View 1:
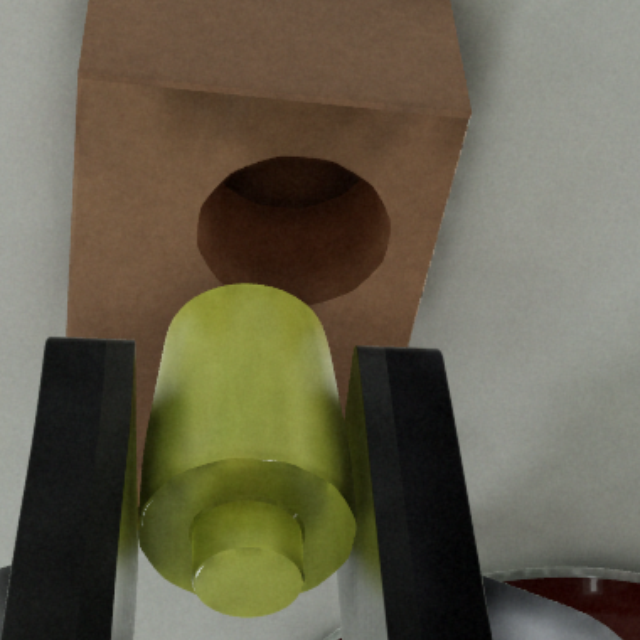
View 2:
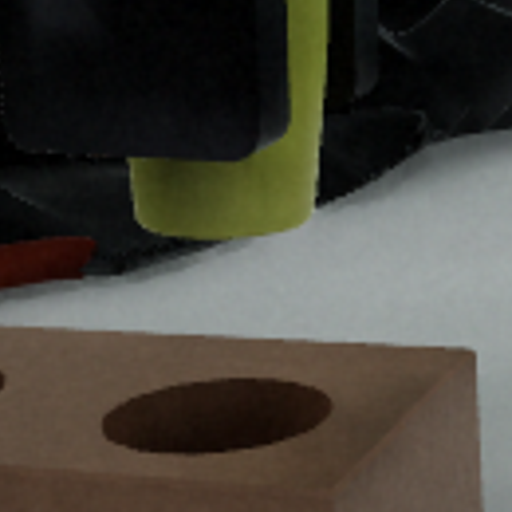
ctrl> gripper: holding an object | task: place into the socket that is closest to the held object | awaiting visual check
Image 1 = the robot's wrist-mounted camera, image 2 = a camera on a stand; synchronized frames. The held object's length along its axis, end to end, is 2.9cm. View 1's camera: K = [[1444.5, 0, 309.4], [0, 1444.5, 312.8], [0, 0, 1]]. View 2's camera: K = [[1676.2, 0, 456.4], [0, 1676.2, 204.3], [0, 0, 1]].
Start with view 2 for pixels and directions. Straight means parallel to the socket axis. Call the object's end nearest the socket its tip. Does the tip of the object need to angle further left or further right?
Further right

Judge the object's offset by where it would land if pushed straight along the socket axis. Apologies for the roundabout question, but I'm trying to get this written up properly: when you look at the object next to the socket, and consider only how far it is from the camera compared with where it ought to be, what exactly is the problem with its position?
It's too far from the camera

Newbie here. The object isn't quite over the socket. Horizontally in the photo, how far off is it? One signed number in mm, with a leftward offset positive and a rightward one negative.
-2 mm
